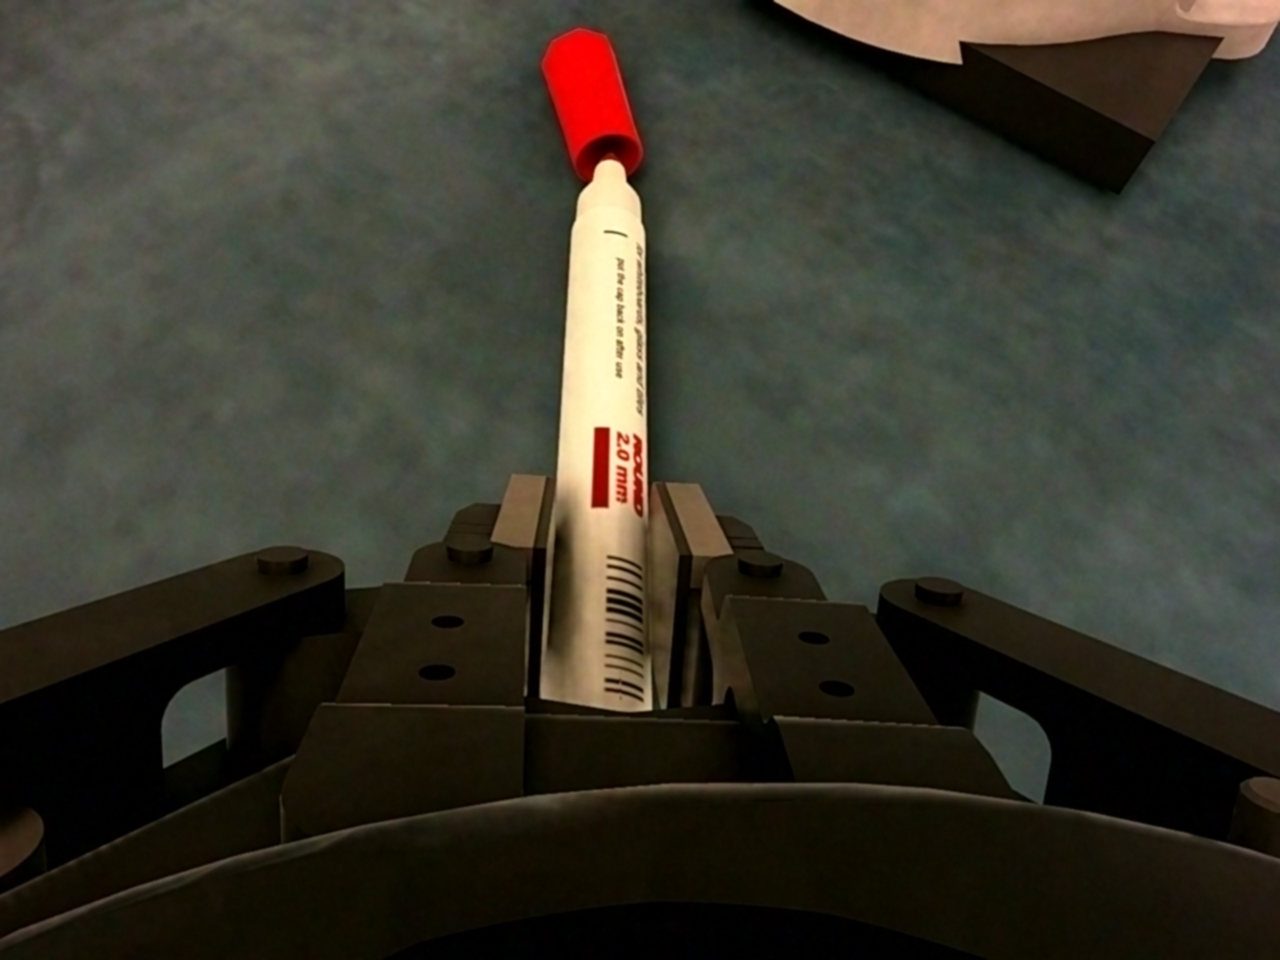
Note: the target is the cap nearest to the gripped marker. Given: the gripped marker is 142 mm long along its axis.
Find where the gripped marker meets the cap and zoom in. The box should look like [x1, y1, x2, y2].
[480, 60, 700, 280]
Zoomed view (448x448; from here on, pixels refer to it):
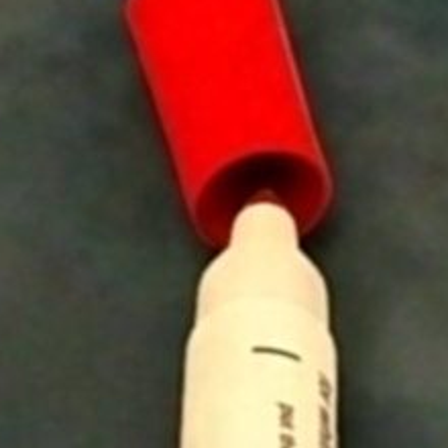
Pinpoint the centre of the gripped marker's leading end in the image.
(265, 195)
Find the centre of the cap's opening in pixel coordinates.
(261, 201)
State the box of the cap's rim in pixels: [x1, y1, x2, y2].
[200, 152, 322, 248]
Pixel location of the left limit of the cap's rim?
(201, 221)
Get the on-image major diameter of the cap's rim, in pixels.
126 px
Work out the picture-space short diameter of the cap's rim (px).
91 px
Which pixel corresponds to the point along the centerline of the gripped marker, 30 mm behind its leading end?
(260, 383)
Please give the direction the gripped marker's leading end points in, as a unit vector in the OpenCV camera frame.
[0.00, -0.80, 0.61]
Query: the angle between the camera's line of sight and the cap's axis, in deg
46°
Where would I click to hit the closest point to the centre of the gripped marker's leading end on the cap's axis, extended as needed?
(264, 212)
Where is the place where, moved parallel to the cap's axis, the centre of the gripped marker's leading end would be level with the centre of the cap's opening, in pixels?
(262, 185)
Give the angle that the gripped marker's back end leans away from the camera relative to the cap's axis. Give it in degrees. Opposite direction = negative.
-12
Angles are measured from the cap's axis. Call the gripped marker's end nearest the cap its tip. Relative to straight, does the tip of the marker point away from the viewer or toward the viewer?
away
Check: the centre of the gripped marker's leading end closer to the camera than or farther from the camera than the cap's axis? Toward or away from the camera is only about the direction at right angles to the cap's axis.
Closer
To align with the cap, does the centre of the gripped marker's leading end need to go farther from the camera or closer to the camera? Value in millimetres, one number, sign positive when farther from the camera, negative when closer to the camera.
2.3
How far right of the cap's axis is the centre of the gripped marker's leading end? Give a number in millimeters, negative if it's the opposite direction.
0.6
